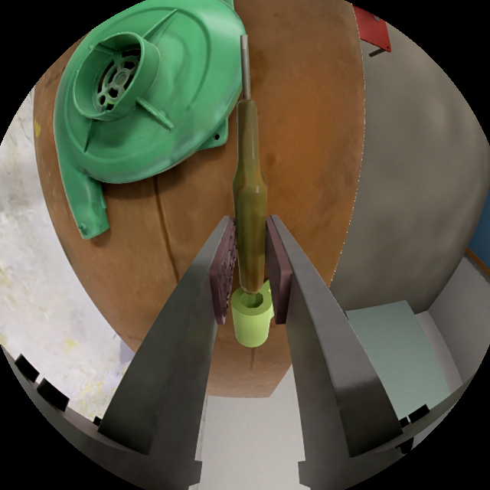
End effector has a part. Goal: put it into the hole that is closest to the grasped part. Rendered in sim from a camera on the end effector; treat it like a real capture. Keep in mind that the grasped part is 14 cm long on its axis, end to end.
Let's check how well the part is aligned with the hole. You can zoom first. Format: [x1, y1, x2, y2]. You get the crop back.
[190, 220, 300, 330]
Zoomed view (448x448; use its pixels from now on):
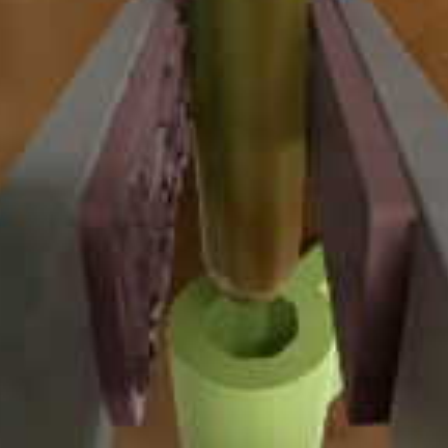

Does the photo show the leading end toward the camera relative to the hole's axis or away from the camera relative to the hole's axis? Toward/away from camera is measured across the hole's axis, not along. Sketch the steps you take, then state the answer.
Leading end at [251, 287], hole at [251, 322]
Gap along the axis ≈ 10.8 mm
Pushed straight in, it lands at [251, 329]
Its miss has a component of 7.2 px toward the camera
Scale that way ≈ 4.42 px/mm
Offset = 7.2 / 4.42 = 1.6 mm
Answer: Toward

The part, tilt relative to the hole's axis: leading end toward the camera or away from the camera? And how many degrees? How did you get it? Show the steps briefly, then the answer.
If it were straight, the part would be seen about 42° from end-on
It's seen about 41° from end-on
Its back end leans 42 - 41 = 1° toward the camera, so its leading end points away from the camera
Answer: Away, 1 deg
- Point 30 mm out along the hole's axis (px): [251, 191]
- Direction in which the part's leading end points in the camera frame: [0.04, 0.82, 0.57]
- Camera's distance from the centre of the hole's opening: 13.0 cm
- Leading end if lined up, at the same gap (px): [251, 280]
